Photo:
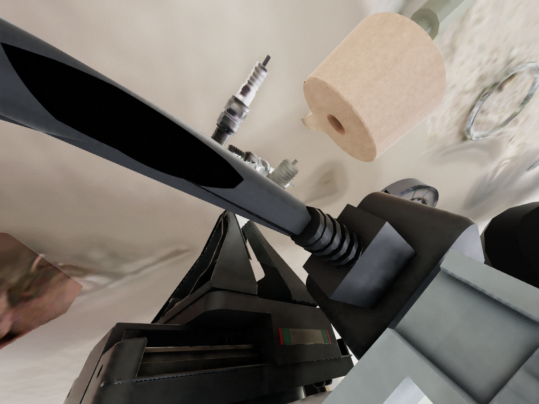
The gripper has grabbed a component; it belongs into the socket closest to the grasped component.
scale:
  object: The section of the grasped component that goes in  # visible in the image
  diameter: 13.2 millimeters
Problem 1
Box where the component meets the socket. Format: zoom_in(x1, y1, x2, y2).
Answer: zoom_in(250, 80, 380, 210)
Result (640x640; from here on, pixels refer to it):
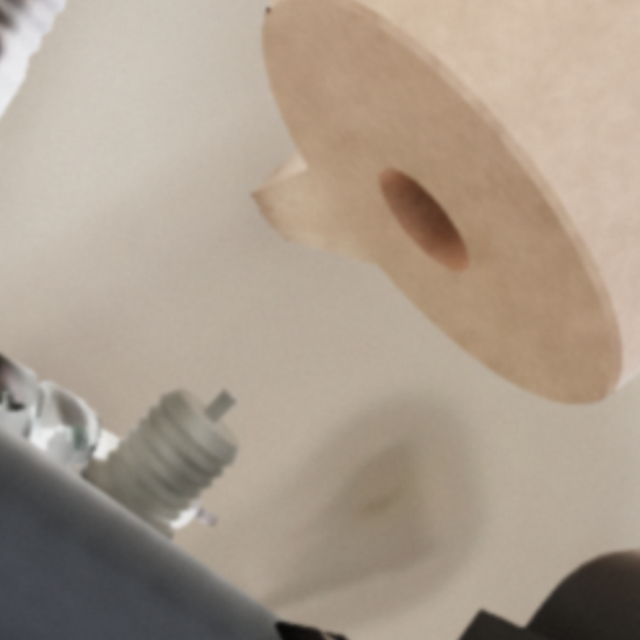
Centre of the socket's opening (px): [422, 221]
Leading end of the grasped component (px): [232, 393]
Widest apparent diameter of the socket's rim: 131 px
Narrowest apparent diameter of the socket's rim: 43 px
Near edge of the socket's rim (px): [440, 205]
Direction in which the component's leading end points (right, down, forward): [0.65, -0.65, -0.40]
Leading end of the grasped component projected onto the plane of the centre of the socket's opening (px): [418, 223]
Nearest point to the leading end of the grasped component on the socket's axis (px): [233, 393]

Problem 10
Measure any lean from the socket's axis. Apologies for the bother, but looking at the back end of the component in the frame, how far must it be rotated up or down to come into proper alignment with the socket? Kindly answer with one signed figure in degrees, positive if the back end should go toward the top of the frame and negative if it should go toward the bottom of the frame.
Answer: +4°

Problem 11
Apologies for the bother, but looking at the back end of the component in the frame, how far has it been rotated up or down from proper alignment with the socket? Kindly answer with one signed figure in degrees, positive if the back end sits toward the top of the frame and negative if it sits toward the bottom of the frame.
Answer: -4°

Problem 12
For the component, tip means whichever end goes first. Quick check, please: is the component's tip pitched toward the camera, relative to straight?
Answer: Yes

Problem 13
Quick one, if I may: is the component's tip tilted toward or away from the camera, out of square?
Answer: Toward

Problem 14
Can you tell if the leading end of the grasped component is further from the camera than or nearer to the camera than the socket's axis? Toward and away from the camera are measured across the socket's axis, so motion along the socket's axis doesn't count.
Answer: Further

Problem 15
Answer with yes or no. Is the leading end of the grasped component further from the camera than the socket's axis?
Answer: Yes
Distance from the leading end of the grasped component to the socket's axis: 1.6 mm
